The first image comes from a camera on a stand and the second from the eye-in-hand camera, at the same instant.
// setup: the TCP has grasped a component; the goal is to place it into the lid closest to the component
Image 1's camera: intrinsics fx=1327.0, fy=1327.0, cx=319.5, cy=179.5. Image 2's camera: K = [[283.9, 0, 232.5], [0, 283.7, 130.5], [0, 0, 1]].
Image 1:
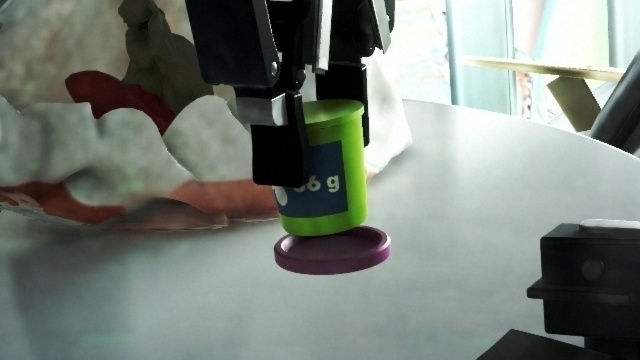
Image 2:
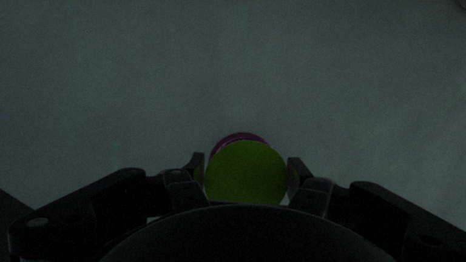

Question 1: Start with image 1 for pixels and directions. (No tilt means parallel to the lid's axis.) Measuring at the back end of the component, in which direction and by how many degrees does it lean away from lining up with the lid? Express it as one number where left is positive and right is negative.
+4°

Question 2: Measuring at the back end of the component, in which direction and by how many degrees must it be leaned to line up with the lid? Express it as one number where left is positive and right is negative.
-4°

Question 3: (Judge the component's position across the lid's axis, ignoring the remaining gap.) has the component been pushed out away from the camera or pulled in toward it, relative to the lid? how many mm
pushed out away from the camera, 1.9 mm

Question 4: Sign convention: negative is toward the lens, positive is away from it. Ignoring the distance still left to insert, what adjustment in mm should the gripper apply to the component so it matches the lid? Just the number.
-1.9

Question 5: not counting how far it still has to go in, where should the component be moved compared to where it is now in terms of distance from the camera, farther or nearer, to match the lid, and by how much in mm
nearer, 1.9 mm

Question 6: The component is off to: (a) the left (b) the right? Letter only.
a

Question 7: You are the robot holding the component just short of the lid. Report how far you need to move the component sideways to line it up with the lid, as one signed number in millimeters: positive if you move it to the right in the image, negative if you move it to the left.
+2.2 mm

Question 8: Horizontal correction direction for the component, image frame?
right
